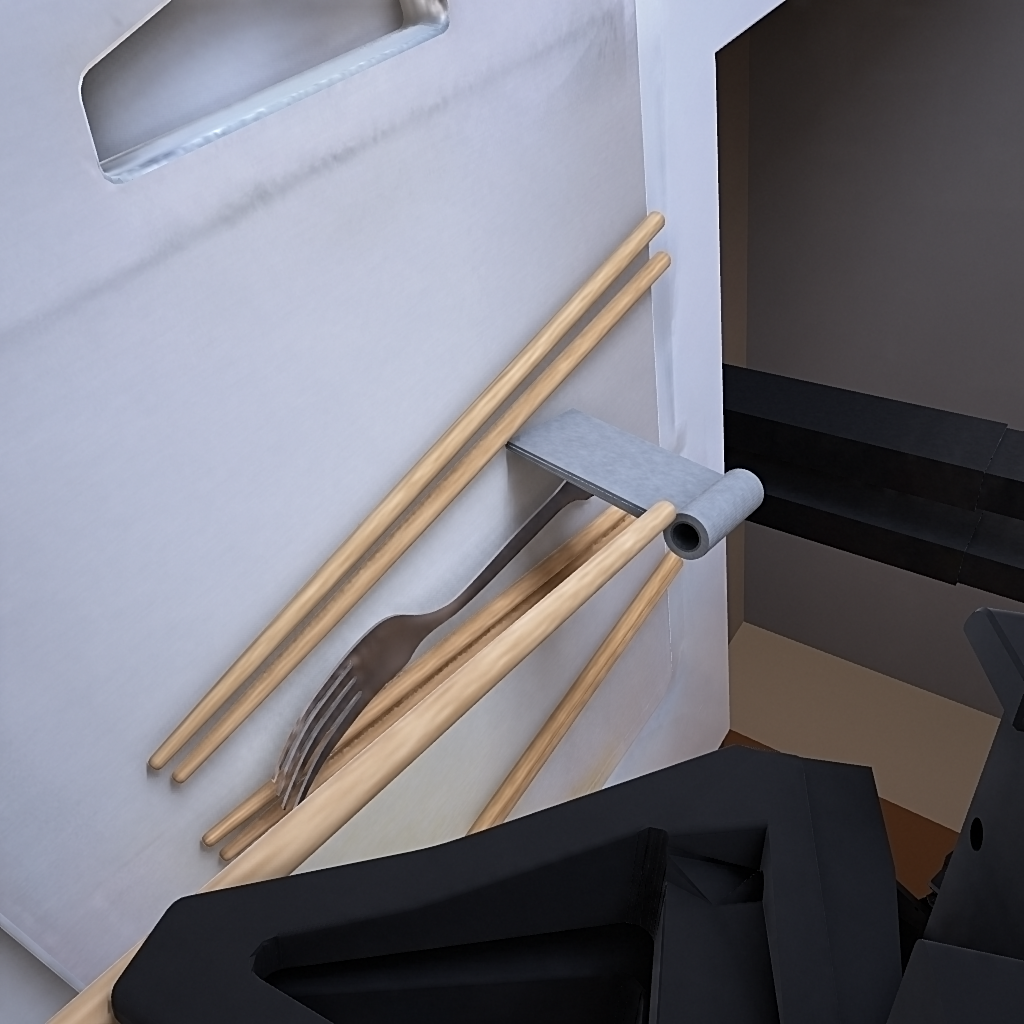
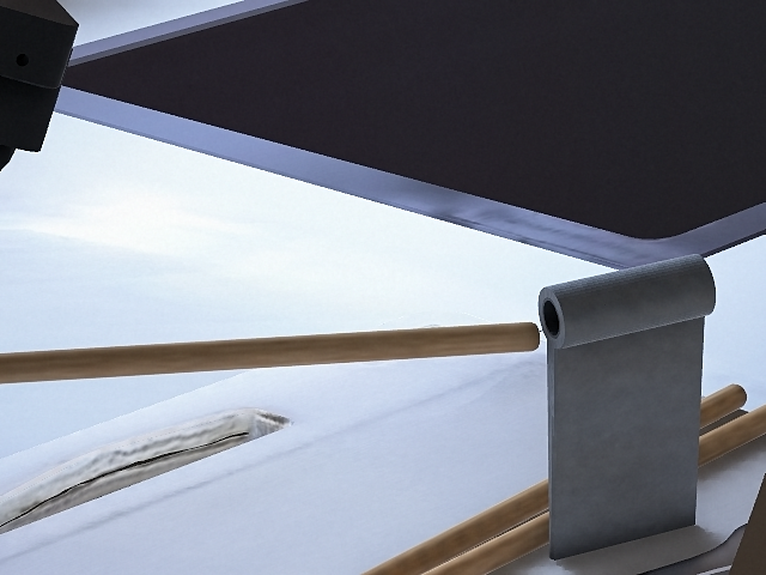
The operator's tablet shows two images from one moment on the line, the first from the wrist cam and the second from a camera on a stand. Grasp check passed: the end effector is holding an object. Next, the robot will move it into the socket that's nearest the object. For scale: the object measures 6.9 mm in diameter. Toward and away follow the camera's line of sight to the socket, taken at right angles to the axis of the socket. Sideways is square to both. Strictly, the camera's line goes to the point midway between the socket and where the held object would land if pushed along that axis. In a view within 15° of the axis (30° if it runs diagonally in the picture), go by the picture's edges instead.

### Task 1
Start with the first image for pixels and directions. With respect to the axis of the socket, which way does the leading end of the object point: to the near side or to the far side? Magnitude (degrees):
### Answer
far side, 9°

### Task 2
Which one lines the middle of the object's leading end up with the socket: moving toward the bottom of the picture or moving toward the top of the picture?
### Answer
down
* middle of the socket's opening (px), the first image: (685, 536)
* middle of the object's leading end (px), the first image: (666, 510)
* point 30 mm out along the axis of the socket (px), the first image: (633, 579)
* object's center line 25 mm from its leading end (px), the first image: (633, 539)
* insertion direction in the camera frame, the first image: [0.60, -0.36, 0.71]
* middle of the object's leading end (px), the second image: (536, 336)
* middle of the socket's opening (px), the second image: (551, 318)
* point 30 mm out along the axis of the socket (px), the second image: (432, 344)
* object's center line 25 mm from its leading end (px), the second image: (434, 342)
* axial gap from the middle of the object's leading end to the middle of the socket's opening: 1.2 mm
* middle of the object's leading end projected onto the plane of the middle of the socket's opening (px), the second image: (540, 335)
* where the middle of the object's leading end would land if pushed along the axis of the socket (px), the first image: (668, 509)
